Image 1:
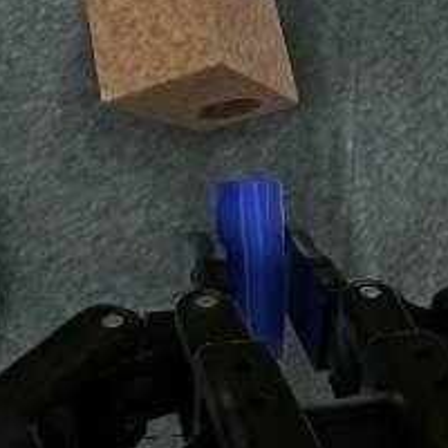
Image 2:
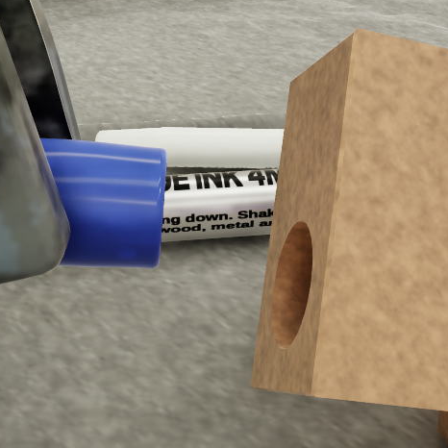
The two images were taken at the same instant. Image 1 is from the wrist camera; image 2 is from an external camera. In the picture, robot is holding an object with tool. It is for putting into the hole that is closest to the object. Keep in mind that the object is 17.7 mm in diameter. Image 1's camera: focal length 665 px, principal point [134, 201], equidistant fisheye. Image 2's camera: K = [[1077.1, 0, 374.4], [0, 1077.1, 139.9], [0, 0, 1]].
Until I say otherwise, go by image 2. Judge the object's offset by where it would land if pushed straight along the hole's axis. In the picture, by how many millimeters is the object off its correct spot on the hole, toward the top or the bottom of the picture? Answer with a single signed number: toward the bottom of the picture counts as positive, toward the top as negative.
-8.1 mm
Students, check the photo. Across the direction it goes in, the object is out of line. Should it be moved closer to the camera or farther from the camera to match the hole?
Farther
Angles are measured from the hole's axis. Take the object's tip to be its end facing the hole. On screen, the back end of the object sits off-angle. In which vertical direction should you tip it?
Up
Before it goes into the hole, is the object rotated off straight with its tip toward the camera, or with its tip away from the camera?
It's rotated with its tip toward the camera.
